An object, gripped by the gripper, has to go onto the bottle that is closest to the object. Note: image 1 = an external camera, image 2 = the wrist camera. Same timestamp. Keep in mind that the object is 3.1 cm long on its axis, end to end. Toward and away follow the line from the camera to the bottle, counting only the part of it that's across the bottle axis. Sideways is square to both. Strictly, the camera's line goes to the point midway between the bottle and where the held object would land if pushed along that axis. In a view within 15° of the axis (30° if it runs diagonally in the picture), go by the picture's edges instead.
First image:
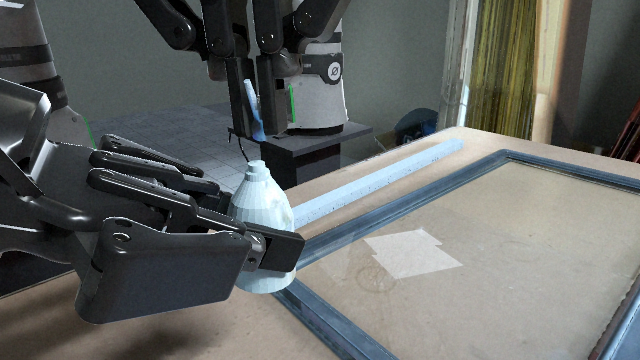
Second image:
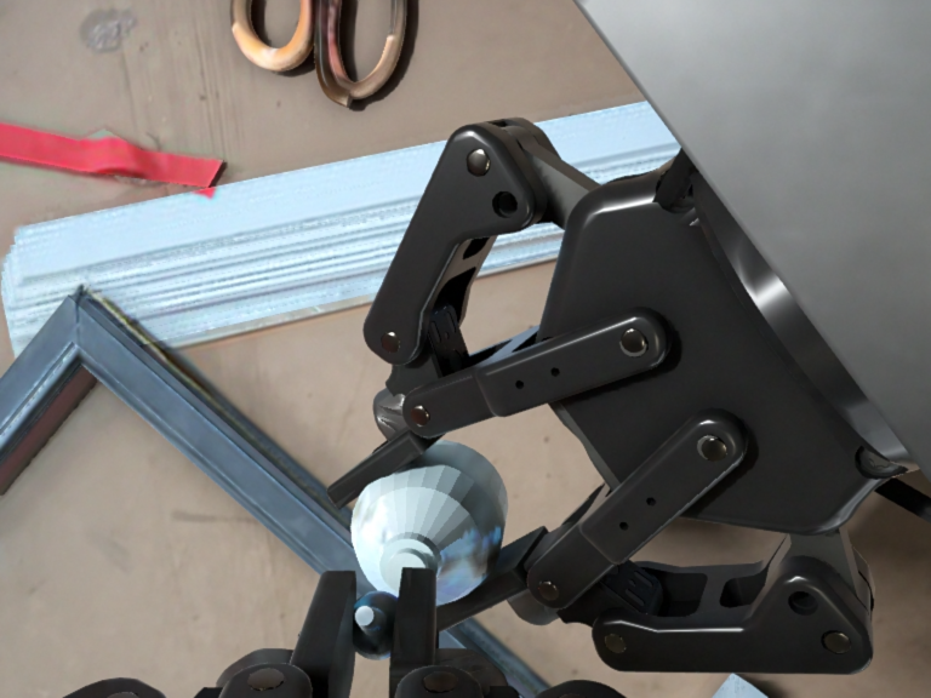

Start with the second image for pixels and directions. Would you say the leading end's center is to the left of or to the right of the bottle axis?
Left
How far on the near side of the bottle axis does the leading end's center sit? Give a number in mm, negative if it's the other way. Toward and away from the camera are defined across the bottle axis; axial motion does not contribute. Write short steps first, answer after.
The second image: leading end at (377, 624), bottle at (405, 573)
The first image: leading end at (264, 132), bottle at (256, 163)
Let g be the gap along the axis, d the offset away from the second image's camera, and s the offset to the right in the second image
s ≈ -1.1 mm
In the second image it looks 11.1 mm out along the axis: 0.32 g + 0.95 d + 0.01 s = 11.1
In the first image it looks 15.5 mm out along the axis: 0.94 g + 0.26 d + 0.24 s = 15.5
Solving: g = 14.9 mm, d = 6.7 mm
Final answer: -6.7
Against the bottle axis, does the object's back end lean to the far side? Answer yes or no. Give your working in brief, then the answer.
Leading end at (377, 624)
30 mm back along its center line: (362, 613)
If it were straight, that would be at (347, 694)
The difference has a component of 72.8 px to the near side
At about 6.01 px/mm, that's 72.8 / 6.01 = 12.1 mm
Its back end leans asin(12.1 / 30) = 24° that way, so its leading end points to the far side
Final answer: No
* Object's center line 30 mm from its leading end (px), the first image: (248, 83)
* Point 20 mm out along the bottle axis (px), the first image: (253, 126)
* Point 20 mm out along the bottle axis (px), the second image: (392, 605)
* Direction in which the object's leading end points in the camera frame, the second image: [-0.02, 0.38, 0.92]
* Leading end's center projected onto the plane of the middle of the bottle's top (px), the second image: (389, 599)
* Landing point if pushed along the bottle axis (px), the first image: (266, 159)
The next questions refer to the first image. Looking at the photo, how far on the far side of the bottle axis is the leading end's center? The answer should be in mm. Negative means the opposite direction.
4.2
